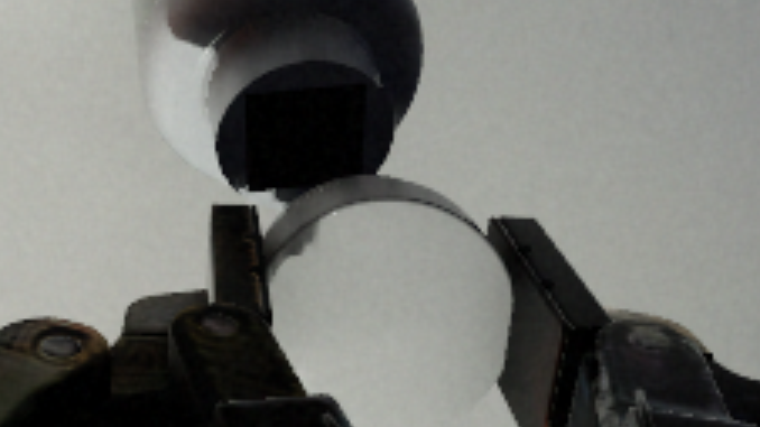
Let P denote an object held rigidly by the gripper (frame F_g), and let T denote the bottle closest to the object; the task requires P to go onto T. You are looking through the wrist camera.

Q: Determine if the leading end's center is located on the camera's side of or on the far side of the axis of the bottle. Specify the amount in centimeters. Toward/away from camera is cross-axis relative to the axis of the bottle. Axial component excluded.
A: 1.06 cm to the far side

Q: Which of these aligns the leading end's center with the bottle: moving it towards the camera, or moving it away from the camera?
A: Towards

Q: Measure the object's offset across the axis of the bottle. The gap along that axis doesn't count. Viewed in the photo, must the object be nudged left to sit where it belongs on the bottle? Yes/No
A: Yes

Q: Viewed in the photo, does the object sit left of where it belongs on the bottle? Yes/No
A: No

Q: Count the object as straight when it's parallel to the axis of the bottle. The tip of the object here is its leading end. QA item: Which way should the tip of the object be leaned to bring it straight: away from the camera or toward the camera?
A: The tip should be leaned 21° toward the camera.

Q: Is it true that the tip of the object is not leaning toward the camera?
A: Yes

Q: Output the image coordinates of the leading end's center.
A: (364, 283)

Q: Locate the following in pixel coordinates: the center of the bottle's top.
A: (305, 139)

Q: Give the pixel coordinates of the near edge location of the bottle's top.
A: (280, 65)

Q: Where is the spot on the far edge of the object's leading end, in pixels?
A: (397, 379)

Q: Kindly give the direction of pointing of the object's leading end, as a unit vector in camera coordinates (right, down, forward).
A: [0.00, -0.27, 0.96]

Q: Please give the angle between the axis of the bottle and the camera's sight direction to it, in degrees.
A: 36

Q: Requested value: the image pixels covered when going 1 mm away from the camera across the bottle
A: 4.6

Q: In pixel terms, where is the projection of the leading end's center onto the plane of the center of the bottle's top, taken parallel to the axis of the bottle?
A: (329, 181)

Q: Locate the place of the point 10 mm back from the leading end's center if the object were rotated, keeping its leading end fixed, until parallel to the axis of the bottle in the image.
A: (379, 326)
